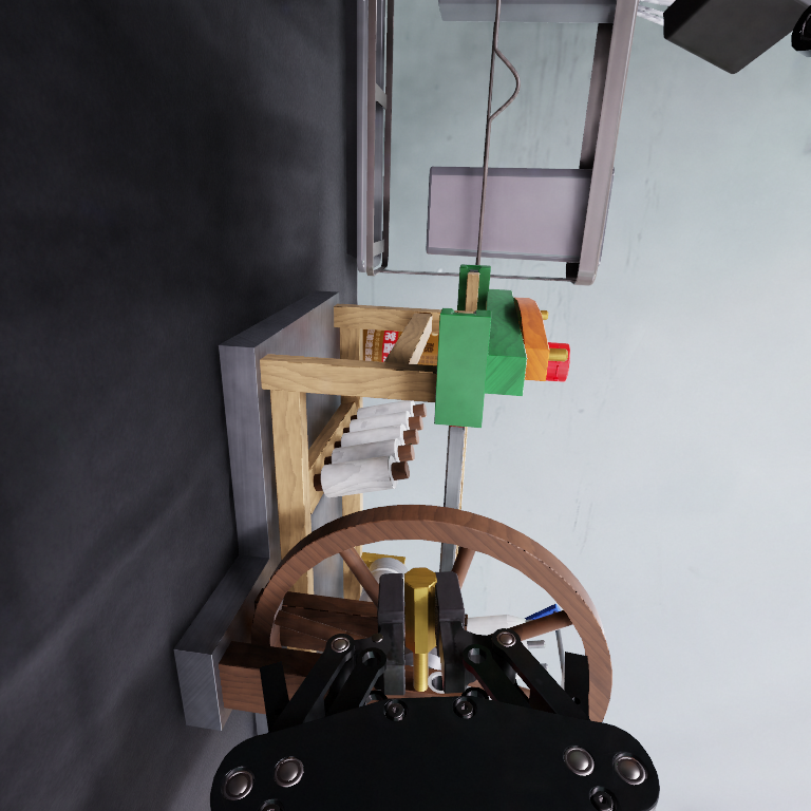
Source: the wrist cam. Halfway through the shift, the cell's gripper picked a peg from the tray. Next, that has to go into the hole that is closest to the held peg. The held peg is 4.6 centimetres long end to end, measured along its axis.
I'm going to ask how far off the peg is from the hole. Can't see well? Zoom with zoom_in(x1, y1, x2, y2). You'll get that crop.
zoom_in(360, 620, 480, 740)
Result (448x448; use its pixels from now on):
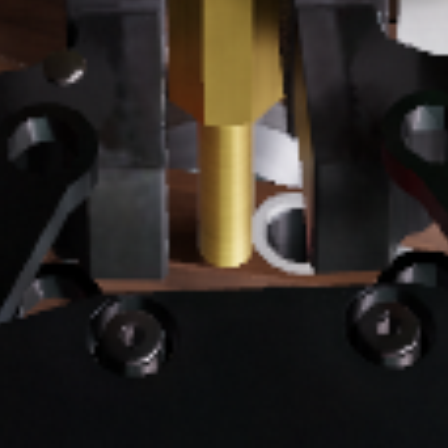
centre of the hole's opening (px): (299, 233)
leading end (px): (226, 251)
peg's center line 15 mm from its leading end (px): (225, 126)
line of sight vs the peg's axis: 41°
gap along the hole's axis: 2 mm
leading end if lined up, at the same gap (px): (299, 220)
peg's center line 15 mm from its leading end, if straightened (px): (228, 125)
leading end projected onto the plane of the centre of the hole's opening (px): (225, 264)

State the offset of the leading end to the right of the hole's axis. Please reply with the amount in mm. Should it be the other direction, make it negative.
-7

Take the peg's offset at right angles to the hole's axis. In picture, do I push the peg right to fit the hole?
Yes

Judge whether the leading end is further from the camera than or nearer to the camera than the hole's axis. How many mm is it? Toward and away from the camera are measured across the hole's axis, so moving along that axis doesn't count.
4 mm nearer

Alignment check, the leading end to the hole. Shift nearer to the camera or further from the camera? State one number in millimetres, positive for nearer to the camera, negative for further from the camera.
-4
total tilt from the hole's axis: 1°
